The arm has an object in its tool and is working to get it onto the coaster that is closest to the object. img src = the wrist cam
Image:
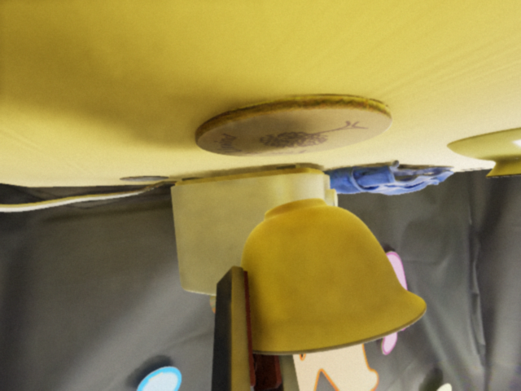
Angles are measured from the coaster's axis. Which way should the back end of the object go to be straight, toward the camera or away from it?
Away from the camera, by 15°.
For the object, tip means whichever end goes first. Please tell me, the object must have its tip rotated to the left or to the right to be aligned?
To the right.
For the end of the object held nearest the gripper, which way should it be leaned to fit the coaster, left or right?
left
